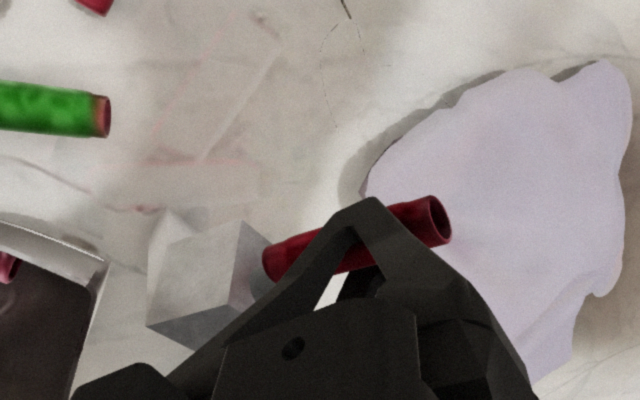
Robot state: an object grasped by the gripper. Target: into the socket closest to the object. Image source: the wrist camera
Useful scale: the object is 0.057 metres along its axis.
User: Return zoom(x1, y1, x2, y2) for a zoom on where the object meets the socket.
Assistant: zoom(210, 130, 480, 400)
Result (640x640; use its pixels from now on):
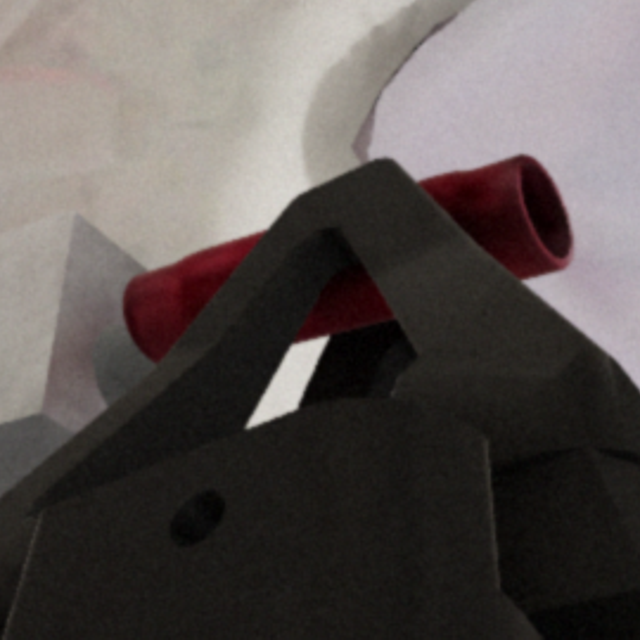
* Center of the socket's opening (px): (132, 379)
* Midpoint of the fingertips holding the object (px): (376, 228)
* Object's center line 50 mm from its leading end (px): (488, 227)
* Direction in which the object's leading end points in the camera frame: [-0.80, 0.28, 0.53]
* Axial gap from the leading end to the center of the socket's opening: 5.4 mm
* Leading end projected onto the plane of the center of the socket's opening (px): (126, 330)
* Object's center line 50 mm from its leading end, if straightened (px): (500, 218)
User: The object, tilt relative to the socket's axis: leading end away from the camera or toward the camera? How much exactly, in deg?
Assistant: Away, 6°
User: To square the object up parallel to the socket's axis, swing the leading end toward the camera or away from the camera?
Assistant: Toward
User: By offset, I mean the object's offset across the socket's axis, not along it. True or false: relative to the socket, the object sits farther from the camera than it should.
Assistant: True
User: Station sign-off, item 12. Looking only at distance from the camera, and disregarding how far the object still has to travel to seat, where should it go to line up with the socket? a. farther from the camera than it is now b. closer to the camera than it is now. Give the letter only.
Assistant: b
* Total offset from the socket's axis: 6.8 mm
